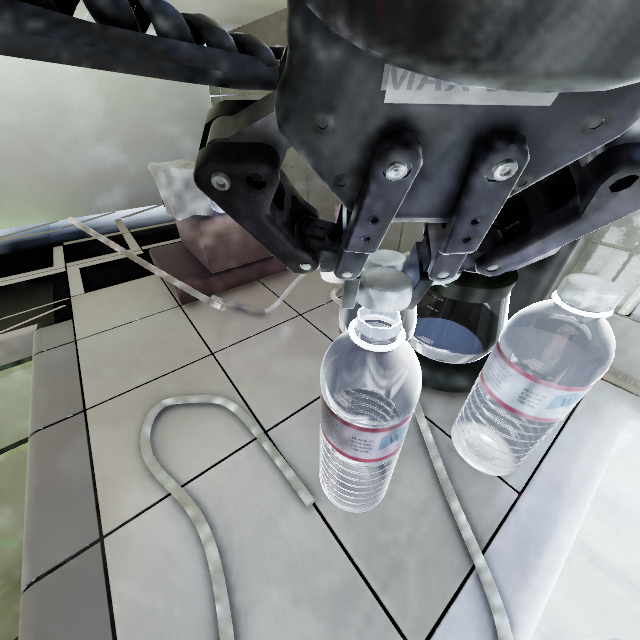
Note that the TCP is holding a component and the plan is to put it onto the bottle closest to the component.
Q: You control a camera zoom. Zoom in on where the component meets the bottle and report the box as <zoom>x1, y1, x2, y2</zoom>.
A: <zoom>320, 250, 420, 350</zoom>
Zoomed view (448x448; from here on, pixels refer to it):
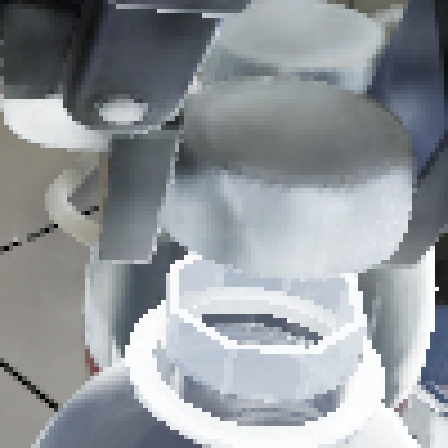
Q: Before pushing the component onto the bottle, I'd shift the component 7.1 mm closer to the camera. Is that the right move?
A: Yes. It's already straight, so go ahead.
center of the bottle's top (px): (265,292)
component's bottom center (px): (277,211)
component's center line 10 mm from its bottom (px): (288,137)
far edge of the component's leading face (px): (286,152)
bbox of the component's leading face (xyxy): [153, 151, 405, 282]
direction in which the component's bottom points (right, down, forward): [0.00, 0.81, 0.59]
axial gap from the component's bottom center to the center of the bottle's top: 7.1 mm
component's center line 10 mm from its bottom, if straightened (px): (288,138)
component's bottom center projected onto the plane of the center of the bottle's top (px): (269,259)
